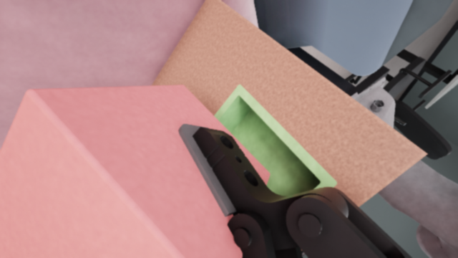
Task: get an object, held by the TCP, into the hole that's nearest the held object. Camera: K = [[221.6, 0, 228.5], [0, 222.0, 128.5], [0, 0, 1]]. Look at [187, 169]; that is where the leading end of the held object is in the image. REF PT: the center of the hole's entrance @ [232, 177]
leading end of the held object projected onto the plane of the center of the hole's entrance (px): [205, 168]
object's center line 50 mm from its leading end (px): [122, 218]
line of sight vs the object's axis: 36 degrees
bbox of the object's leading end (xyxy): [120, 83, 271, 242]
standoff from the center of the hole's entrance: 16.1 mm

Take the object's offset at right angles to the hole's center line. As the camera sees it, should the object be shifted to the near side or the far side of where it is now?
the near side

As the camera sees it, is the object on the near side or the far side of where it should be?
the far side

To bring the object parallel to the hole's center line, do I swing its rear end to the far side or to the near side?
far side

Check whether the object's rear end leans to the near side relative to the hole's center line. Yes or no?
yes

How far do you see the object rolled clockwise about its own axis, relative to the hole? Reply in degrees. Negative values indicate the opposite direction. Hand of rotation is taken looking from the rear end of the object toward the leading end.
+4

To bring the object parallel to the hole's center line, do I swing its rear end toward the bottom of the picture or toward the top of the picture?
up
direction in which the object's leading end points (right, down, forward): [0.31, -0.20, 0.93]

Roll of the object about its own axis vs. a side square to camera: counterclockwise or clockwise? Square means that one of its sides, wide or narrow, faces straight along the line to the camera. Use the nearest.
counterclockwise
